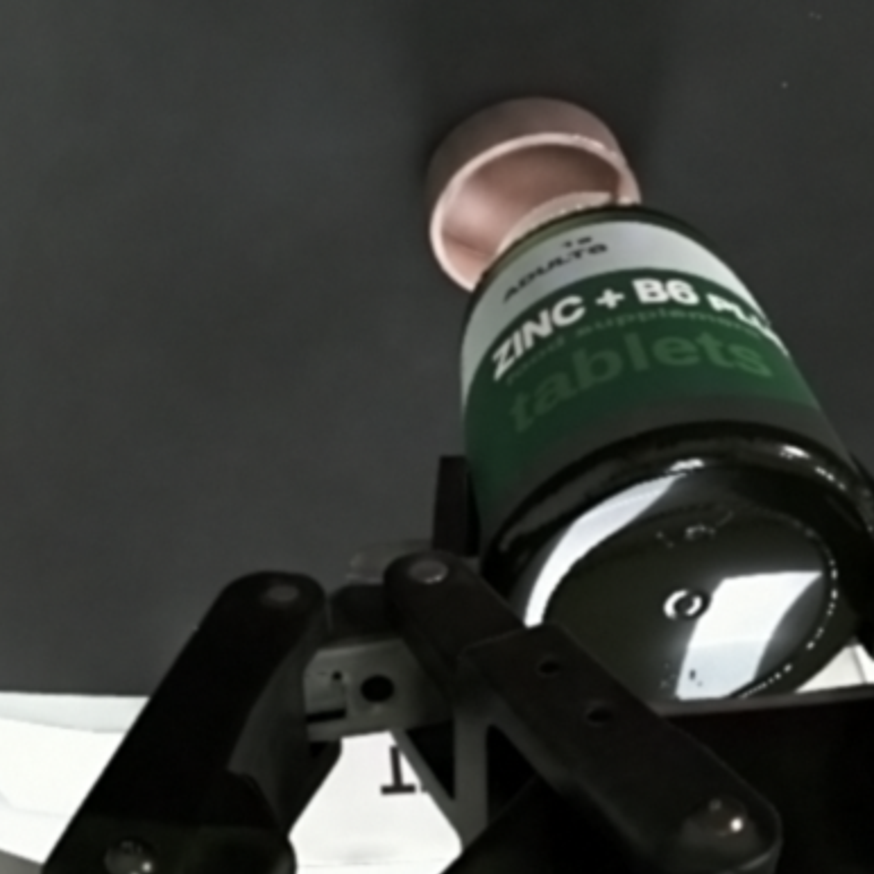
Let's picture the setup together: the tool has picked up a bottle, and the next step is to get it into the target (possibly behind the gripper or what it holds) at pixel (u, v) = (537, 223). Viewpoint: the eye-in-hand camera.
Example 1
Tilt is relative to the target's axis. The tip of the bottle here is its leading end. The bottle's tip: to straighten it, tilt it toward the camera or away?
Toward, by 17°.
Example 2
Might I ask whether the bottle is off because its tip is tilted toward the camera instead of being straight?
No
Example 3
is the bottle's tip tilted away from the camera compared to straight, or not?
yes
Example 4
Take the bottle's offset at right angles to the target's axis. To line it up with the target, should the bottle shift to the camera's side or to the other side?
the camera's side
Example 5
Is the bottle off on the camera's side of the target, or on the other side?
the other side
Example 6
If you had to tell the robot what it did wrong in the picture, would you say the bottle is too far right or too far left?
I'd say it's too far right.
